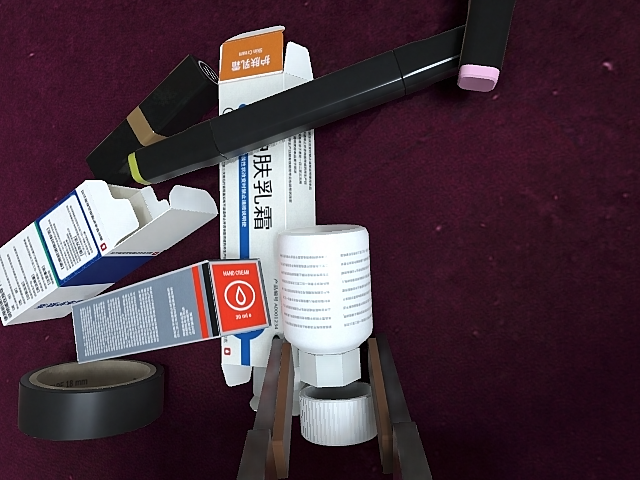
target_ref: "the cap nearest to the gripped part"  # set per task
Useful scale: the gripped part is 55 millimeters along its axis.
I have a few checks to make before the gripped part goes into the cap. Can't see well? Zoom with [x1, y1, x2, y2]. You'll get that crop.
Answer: [170, 160, 420, 410]
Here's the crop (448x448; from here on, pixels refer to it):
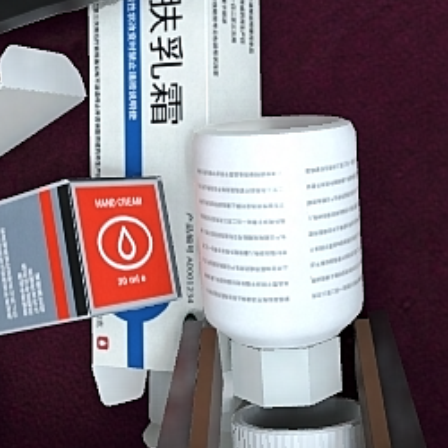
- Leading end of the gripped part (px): (288, 384)
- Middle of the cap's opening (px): (301, 412)
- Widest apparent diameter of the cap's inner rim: 122 px
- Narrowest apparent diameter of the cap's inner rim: 32 px
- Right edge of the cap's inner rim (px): (363, 409)
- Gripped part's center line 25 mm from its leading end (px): (281, 268)
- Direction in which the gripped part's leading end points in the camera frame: [0.06, 0.99, 0.11]
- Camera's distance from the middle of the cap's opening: 19.1 cm
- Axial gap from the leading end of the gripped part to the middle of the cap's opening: 5.4 mm
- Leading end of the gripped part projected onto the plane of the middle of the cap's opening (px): (289, 410)
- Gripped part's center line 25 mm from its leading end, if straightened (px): (281, 265)
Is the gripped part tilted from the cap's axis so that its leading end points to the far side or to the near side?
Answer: Far side
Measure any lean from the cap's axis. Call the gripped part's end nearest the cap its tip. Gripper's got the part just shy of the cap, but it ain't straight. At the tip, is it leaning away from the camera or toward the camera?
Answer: Away
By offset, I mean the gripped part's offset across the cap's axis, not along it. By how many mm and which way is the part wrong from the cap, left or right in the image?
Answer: 2.5 mm left
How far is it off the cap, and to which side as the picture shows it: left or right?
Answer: 2.5 mm to the left
